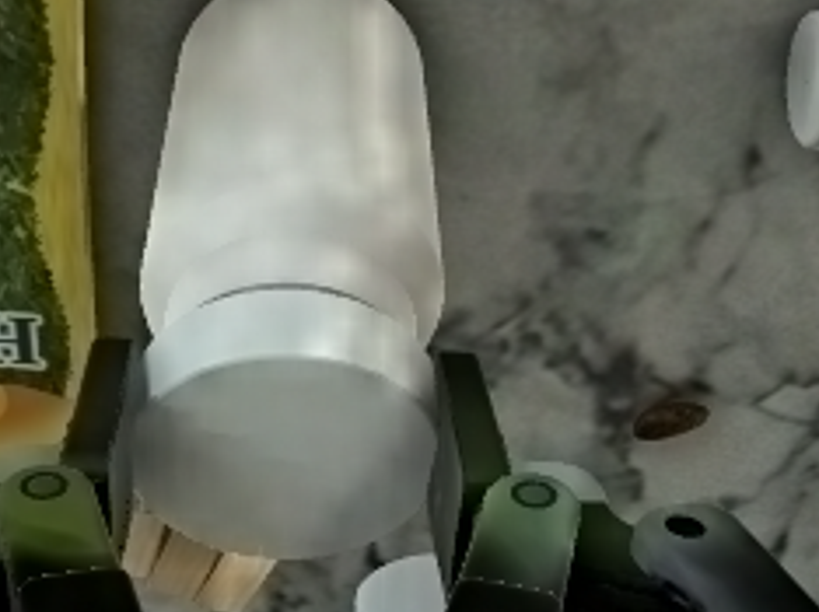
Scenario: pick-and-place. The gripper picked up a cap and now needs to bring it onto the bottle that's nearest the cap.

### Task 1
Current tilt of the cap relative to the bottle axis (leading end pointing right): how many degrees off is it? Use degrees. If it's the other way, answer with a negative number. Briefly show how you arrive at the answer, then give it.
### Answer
Leading end at x=285, y=402
10 mm back along its center line: x=285, y=452
If it were straight, that would be at x=283, y=451
The difference has a component of 1.7 px right
At about 6.8 px/mm, that's 1.7 / 6.8 = 0.2 mm
Its rear end leans asin(0.2 / 10) = 1° that way, so its leading end points left
So: -1

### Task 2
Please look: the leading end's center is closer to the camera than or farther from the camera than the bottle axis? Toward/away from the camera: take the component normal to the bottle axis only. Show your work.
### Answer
Leading end at x=285, y=402, bottle at x=288, y=381
Gap along the axis ≈ 7.0 mm
Pushed straight on, it lands at x=286, y=370
Its miss has a component of 10.9 px closer to the camera
Scale that way ≈ 4.55 px/mm
Offset = 10.9 / 4.55 = 2.4 mm
So: Closer

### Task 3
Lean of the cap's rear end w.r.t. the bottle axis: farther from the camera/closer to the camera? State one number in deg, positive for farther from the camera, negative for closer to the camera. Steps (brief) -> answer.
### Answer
If it were straight, the cap would be seen about 46° from end-on
It's seen about 47° from end-on
Its rear end leans 47 - 46 = 1° farther from the camera, so its leading end points closer to the camera
So: 1

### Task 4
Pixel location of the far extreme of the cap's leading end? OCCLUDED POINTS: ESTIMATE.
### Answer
x=281, y=499

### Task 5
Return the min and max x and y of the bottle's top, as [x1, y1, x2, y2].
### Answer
[158, 281, 419, 468]

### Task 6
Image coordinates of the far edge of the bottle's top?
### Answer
x=284, y=468

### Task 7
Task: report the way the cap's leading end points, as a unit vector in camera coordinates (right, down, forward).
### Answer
[0.01, -0.67, 0.74]
